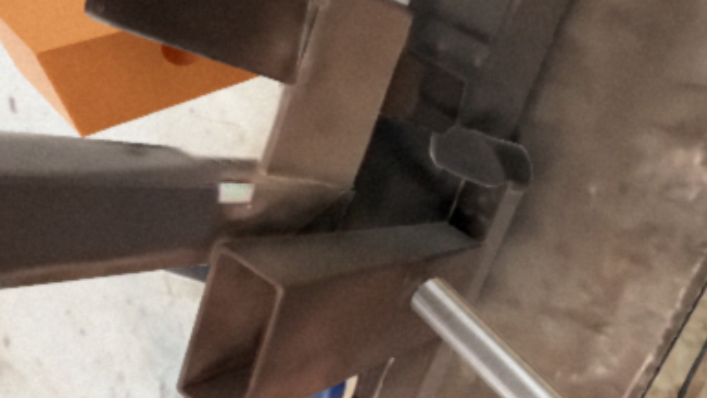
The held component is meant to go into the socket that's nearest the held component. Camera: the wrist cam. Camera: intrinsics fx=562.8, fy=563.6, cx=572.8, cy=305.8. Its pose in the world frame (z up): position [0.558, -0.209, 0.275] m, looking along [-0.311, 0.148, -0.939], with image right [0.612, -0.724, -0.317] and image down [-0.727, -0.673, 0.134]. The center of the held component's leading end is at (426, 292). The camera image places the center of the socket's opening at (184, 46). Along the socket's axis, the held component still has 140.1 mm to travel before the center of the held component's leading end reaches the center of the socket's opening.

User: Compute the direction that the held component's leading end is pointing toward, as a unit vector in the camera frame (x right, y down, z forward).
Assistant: [-0.71, -0.62, 0.33]

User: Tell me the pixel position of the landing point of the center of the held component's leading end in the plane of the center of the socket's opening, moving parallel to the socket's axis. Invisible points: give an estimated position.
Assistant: (189, 60)

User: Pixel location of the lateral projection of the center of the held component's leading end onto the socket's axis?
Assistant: (427, 284)

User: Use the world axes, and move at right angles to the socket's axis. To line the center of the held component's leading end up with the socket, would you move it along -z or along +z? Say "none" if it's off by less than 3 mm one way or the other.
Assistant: +z

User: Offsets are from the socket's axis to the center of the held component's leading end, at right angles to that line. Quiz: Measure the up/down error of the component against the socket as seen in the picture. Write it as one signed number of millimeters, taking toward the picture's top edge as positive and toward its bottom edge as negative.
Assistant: -2.5 mm

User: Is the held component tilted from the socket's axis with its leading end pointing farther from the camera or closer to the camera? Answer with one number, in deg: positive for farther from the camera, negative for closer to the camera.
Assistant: +11

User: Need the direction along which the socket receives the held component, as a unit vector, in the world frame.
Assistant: [0.00, 1.00, 0.00]

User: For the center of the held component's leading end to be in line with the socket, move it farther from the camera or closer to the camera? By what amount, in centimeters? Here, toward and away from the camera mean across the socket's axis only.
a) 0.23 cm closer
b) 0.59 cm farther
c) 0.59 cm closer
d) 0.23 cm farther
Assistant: c

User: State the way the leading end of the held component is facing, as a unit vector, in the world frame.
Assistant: [-0.09, 0.98, -0.17]
